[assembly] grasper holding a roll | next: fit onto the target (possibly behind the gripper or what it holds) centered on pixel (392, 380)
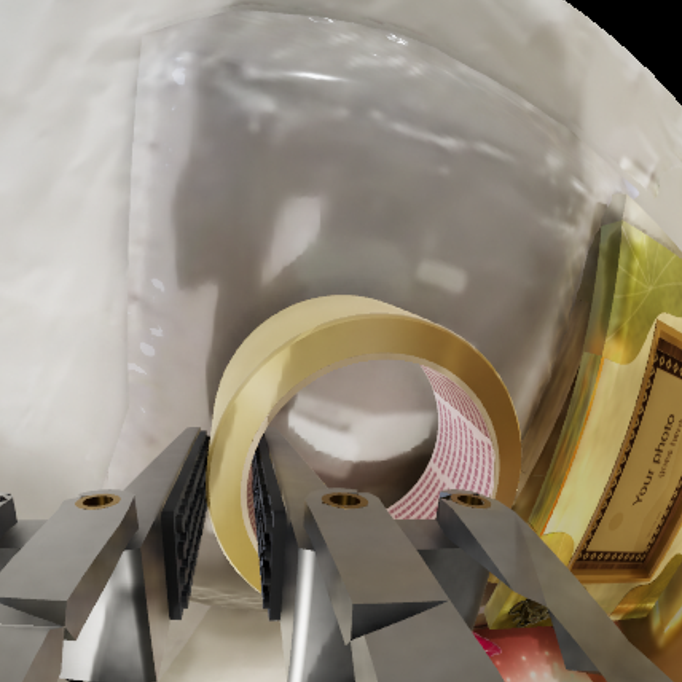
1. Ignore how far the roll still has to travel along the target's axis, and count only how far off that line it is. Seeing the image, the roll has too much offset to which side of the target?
The left
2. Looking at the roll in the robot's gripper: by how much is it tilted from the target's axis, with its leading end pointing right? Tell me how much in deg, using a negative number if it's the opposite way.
3
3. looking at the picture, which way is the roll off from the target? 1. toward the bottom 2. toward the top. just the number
1
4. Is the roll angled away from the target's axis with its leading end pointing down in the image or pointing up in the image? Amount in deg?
Down, 3°
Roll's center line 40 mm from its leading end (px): [378, 485]
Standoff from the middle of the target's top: 8.7 mm
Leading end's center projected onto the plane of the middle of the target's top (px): [339, 423]
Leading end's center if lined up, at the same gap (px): [401, 387]
